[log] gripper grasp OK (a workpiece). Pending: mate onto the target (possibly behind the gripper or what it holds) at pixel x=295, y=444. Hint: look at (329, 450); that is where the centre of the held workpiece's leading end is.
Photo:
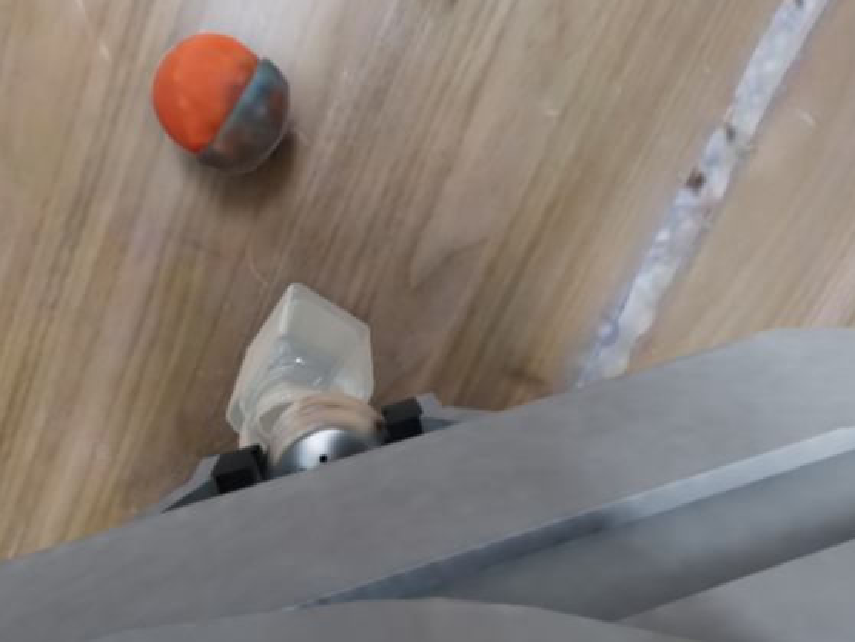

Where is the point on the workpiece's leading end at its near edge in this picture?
(333, 391)
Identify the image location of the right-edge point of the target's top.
(350, 445)
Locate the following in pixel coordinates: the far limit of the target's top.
(292, 492)
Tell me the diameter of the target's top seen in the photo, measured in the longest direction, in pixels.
111
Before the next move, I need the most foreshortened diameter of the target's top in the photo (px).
98
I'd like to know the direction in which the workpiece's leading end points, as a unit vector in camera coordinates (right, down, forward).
[-0.14, -0.12, 0.98]
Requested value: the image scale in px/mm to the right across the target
3.7
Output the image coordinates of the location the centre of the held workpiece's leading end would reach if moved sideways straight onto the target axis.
(294, 453)
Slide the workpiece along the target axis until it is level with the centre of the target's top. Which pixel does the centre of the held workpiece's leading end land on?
(329, 441)
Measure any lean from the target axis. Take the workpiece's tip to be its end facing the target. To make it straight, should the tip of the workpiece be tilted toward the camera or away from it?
The tip should be tilted 7° toward the camera.
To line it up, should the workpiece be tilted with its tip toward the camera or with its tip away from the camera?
Tilt it 7° with its tip toward the camera.
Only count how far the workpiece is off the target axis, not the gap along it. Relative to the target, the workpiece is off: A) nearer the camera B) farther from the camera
A
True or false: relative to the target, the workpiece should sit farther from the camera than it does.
True
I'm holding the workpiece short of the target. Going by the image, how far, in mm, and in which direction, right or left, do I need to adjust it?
9.3 mm, left
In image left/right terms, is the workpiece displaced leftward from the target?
No
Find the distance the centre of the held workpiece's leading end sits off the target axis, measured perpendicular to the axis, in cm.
0.93
